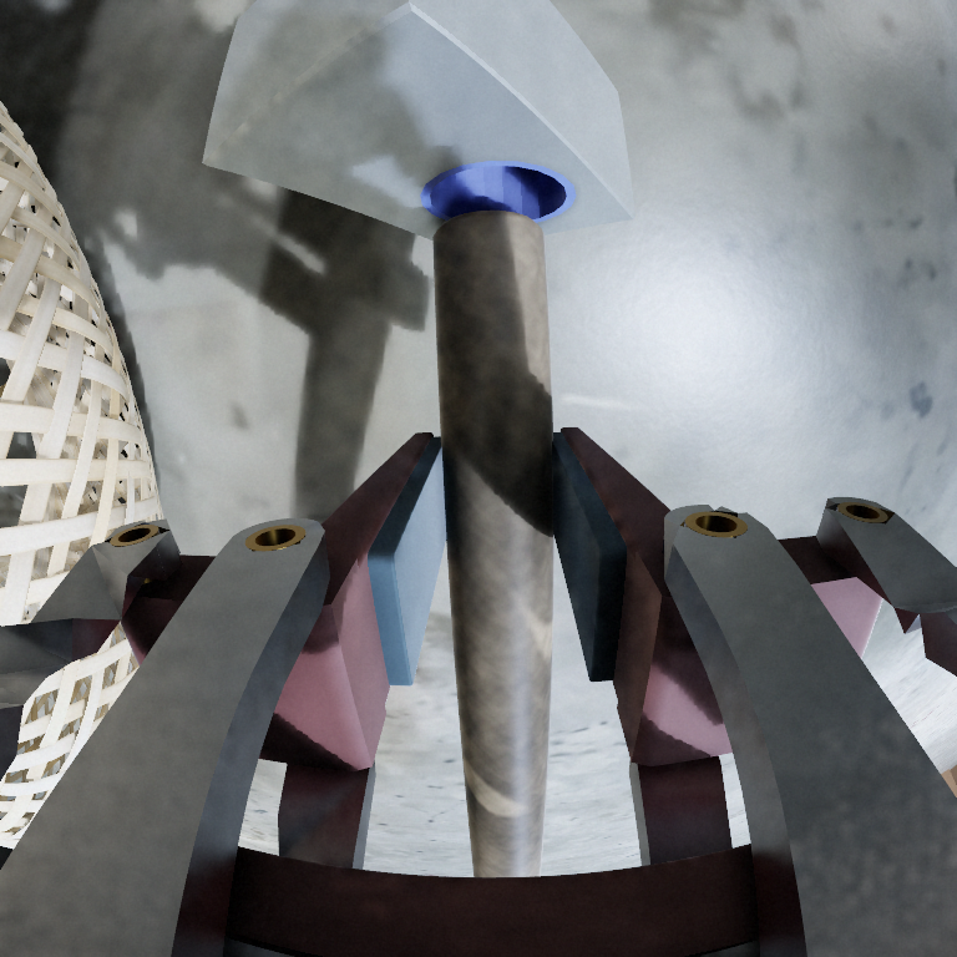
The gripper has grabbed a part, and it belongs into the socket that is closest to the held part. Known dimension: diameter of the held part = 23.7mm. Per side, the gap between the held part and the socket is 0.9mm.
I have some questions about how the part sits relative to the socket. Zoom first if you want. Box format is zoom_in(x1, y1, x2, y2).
zoom_in(220, 110, 790, 680)
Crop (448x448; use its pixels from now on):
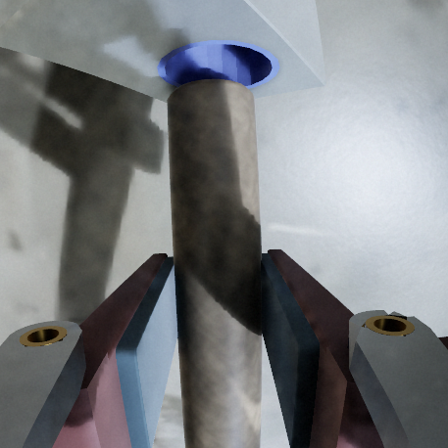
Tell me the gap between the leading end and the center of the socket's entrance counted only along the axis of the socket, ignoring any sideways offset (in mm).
1 mm
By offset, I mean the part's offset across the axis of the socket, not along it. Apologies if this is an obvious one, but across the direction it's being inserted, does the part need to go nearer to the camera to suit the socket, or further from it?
nearer
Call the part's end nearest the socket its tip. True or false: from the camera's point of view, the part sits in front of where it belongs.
False
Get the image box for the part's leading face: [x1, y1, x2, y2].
[168, 77, 253, 107]
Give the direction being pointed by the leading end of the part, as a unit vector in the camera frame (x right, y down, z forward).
[-0.04, -0.99, -0.13]
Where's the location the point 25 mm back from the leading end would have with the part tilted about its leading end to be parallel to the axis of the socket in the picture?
[212, 180]
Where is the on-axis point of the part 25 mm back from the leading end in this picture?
[214, 180]
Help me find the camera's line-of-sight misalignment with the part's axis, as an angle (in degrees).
68 degrees
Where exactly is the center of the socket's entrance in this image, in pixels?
[218, 69]
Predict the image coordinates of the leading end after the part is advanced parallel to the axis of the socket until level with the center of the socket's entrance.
[210, 92]
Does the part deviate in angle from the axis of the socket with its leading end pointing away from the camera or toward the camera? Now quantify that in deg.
toward, 1 degree
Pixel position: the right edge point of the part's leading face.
[252, 92]
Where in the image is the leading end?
[210, 93]
